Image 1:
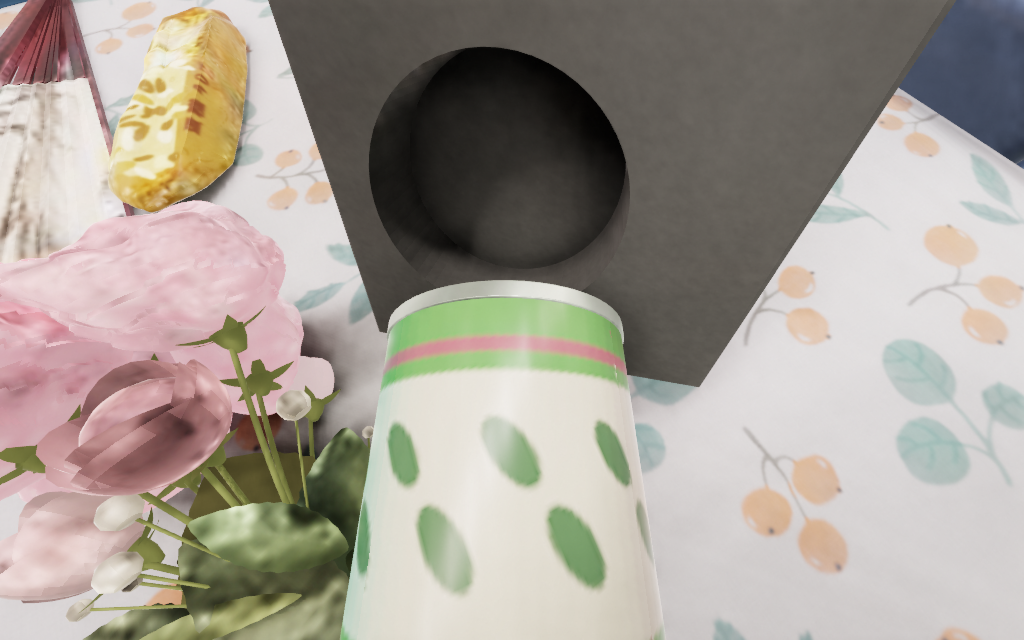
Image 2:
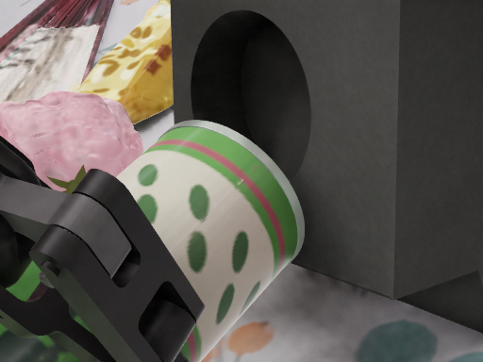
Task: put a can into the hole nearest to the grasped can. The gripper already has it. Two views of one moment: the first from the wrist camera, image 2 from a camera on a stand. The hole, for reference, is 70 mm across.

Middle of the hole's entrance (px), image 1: (493, 212)
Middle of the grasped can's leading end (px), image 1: (505, 338)
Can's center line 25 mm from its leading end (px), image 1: (505, 425)
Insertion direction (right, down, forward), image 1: [0.20, -0.66, 0.72]
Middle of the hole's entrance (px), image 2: (246, 104)
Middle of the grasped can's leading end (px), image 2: (228, 196)
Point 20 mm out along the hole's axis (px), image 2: (204, 111)
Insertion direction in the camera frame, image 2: [0.77, -0.17, 0.61]
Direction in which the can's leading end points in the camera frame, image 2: [0.56, -0.56, 0.61]
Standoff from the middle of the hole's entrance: 1.56 cm
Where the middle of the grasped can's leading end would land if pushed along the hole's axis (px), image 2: (260, 189)
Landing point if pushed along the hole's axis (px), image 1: (516, 305)
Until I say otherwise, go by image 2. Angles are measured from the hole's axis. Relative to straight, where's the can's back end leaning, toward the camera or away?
It's leaning toward the camera.
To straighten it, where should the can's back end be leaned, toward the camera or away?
It should be leaned away from the camera.
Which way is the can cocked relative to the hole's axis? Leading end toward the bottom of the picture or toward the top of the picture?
Up
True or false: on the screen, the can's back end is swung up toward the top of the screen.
False
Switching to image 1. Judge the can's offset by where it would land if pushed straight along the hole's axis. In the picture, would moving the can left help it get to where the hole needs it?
Yes
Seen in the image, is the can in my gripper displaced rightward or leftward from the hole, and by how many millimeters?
Rightward, 16.6 mm
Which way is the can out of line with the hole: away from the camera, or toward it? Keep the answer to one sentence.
It is out of line away from the camera.
